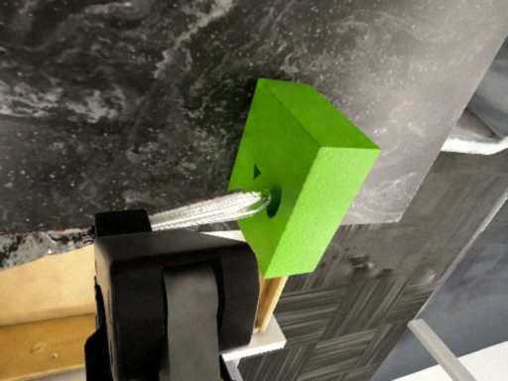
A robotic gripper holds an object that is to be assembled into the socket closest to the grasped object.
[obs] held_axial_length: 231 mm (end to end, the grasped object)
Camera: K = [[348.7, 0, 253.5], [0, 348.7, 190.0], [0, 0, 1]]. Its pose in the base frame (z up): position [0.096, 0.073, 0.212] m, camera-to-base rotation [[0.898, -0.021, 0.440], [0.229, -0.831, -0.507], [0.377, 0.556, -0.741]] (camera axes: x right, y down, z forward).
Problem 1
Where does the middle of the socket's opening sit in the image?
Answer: (273, 201)
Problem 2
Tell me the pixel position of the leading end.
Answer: (269, 197)
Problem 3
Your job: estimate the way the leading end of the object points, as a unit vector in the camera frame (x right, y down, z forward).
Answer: [0.81, -0.13, 0.57]
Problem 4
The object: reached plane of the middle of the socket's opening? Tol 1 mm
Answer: Yes
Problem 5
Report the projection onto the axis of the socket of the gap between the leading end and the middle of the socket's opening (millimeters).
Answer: 1 mm
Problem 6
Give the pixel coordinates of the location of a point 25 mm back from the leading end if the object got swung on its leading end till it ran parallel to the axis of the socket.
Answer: (231, 198)
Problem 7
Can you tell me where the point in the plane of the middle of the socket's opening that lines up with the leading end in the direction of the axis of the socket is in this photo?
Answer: (270, 197)
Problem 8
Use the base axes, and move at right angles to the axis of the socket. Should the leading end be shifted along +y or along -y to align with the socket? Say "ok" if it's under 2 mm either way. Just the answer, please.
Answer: ok
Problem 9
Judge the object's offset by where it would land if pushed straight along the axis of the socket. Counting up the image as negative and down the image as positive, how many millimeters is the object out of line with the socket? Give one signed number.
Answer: -2 mm
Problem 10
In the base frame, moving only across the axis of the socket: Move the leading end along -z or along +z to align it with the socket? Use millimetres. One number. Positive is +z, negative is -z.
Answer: 4
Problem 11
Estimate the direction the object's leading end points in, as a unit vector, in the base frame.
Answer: [0.98, 0.01, -0.19]
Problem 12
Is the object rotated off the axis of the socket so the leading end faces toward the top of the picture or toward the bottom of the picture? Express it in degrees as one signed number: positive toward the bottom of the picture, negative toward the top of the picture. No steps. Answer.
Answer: -7
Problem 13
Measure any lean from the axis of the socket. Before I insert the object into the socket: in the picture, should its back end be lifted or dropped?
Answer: Lifted
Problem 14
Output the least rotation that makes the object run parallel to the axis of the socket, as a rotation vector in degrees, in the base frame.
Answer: [0, -11, -1]
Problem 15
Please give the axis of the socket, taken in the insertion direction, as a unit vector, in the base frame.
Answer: [1.00, 0.00, 0.00]
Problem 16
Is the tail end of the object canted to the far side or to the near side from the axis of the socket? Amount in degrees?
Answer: Near side, 8°
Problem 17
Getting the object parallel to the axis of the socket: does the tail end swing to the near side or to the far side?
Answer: Far side
